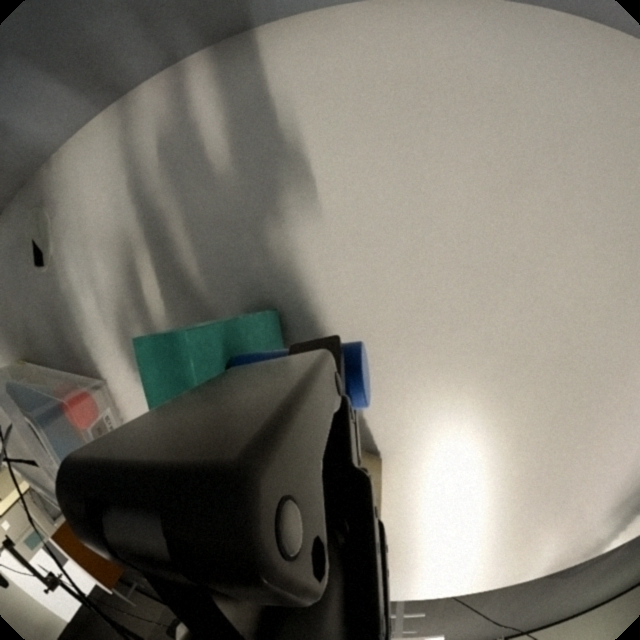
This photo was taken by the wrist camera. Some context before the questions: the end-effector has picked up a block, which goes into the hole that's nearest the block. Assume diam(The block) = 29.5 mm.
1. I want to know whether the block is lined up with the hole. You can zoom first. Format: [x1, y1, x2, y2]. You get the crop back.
[160, 250, 410, 500]
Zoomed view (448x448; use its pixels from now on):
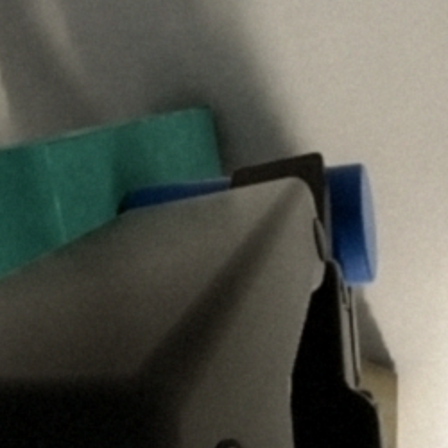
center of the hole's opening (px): (144, 240)
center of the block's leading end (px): (148, 239)
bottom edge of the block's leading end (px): (152, 293)
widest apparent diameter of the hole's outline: 109 px
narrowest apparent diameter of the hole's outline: 55 px
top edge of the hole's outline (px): (140, 185)
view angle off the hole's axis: 60.0 deg
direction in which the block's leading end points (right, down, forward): [-0.96, 0.13, 0.24]
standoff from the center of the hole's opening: 3 mm
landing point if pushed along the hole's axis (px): (140, 240)
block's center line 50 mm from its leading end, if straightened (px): (329, 226)
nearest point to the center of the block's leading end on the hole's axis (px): (152, 239)
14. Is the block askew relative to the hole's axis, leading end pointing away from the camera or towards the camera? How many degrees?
towards, 0.1 deg
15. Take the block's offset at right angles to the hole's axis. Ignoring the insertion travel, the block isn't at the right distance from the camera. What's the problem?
It's too close to the camera.
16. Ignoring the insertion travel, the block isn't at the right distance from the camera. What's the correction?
Move it farther from the camera.
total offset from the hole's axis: 2 mm
